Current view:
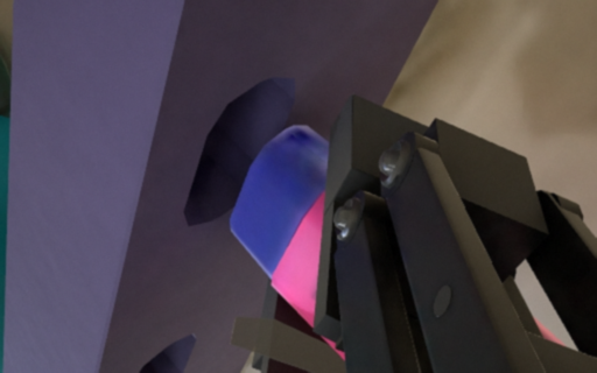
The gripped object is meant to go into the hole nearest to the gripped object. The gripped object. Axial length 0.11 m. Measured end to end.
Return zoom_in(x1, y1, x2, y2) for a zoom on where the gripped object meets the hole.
zoom_in(60, 0, 400, 340)
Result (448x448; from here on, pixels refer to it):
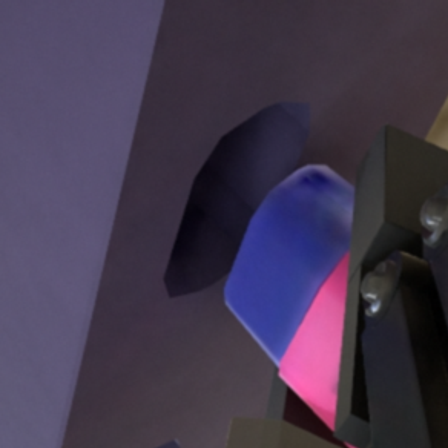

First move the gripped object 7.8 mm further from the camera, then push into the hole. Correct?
No. That move goes the wrong way. Move the gripped object 7.8 mm nearer to the camera. Then push it straight in.

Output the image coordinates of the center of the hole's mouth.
(236, 205)

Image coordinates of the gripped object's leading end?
(273, 236)

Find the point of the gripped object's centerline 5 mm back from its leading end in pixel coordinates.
(302, 264)

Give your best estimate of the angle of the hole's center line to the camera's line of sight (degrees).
65.4

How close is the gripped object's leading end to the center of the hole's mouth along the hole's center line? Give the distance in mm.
2.8 mm

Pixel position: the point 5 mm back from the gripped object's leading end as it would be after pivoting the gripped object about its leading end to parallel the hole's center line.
(302, 264)

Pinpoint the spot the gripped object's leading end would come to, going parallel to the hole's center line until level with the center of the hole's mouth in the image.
(258, 221)
